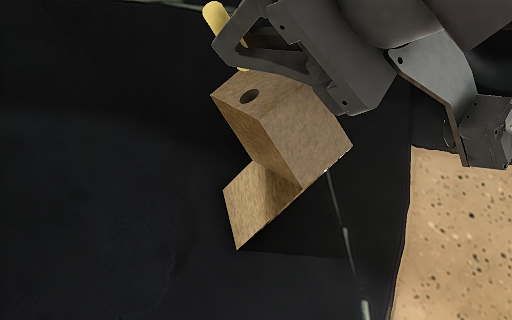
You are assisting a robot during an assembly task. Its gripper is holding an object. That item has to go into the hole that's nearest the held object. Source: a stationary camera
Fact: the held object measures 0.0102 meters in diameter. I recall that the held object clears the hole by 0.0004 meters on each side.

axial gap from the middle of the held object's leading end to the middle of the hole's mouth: 15 mm
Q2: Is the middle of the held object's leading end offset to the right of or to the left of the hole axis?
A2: right
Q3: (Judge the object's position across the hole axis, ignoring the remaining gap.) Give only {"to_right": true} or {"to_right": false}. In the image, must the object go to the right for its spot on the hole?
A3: {"to_right": false}
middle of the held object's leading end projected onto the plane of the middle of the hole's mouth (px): (263, 90)
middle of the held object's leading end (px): (248, 67)
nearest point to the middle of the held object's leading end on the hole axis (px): (234, 73)
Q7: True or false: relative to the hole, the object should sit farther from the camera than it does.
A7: True
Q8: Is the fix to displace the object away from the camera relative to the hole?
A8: Yes
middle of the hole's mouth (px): (249, 96)
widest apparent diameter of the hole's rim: 23 px
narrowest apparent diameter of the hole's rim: 11 px
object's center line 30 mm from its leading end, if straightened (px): (218, 20)
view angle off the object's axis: 63°
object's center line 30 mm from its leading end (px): (218, 19)
